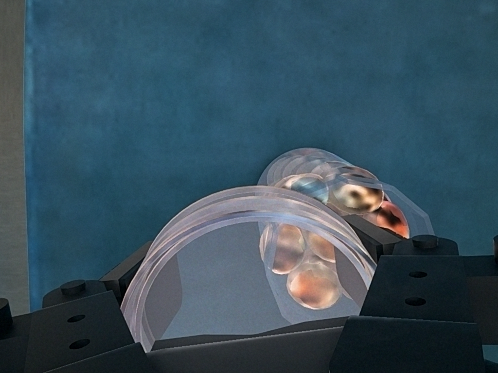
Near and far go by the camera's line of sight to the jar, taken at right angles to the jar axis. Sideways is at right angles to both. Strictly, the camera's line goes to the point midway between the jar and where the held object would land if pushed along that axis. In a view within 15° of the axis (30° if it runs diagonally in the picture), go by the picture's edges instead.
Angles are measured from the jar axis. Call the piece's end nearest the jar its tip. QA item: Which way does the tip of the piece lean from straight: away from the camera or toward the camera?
The tip leans 6° toward the camera.
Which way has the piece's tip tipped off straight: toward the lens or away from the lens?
Toward the lens, by 6°.
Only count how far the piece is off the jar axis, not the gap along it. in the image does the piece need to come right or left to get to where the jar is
right
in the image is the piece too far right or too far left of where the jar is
too far left
